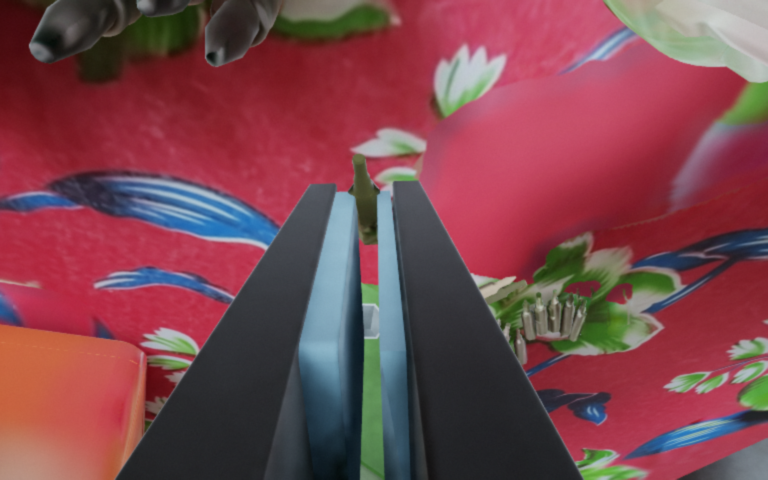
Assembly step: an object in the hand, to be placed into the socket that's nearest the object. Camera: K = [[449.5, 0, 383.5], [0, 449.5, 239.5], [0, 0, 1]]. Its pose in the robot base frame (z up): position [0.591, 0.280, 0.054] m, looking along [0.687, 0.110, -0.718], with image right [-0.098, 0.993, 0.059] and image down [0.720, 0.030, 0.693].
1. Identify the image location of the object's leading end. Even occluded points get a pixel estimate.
[371, 236]

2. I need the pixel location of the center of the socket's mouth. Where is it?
[363, 320]

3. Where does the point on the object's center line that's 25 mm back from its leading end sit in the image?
[358, 157]

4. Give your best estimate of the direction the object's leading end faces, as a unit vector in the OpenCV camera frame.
[0.04, 0.40, 0.91]

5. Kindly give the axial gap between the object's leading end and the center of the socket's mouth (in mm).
31.7 mm

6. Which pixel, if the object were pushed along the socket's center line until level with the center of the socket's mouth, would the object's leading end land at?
[363, 309]

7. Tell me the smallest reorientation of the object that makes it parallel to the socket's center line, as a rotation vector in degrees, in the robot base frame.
[-1, -9, -7]

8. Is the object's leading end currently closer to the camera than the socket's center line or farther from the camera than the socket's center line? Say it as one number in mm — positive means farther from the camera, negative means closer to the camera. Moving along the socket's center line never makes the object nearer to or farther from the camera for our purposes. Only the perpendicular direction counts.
2.9

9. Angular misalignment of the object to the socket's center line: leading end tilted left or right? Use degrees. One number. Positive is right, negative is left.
6

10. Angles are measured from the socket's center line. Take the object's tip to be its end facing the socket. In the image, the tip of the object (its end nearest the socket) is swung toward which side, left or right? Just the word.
right

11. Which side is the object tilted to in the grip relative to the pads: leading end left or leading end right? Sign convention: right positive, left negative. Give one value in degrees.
2

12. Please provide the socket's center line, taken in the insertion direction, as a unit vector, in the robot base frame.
[0.97, 0.03, -0.23]

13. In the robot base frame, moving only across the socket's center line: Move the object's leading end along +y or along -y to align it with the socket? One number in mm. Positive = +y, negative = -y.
0.1

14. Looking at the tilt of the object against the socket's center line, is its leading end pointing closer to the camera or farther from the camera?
farther

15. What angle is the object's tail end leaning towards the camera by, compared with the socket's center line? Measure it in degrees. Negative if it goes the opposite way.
10

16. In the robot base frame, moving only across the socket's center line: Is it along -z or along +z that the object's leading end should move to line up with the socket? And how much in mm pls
+z, 2.9 mm

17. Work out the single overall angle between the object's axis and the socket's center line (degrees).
12°
